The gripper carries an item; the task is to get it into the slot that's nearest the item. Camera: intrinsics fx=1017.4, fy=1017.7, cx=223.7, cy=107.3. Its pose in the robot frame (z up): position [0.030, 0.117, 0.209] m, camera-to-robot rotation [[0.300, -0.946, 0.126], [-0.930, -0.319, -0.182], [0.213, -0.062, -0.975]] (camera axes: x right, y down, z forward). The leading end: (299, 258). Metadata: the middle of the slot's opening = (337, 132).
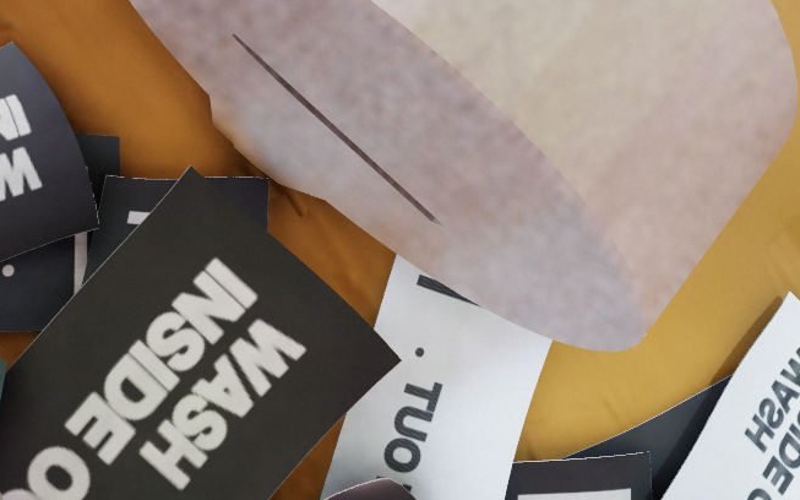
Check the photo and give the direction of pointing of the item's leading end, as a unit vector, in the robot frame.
[0.91, -0.40, 0.07]

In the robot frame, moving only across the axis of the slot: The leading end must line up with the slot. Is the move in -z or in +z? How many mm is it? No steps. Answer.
2.8 mm -z

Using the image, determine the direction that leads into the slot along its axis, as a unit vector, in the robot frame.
[0.92, -0.40, 0.00]

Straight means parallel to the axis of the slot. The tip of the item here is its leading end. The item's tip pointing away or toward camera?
toward

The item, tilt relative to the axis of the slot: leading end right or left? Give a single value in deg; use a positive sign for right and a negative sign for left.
1

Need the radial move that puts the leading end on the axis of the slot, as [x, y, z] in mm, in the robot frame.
[2.7, 6.2, -2.8]

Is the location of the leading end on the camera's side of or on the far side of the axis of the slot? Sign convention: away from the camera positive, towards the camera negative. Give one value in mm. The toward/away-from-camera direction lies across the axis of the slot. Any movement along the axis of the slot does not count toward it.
-1.0

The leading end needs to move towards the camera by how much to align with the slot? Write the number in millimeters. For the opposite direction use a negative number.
-1.0
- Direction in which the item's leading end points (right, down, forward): [0.66, -0.74, 0.12]
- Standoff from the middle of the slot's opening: 17.6 mm
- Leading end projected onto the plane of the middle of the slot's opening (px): (378, 163)
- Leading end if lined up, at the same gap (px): (258, 225)
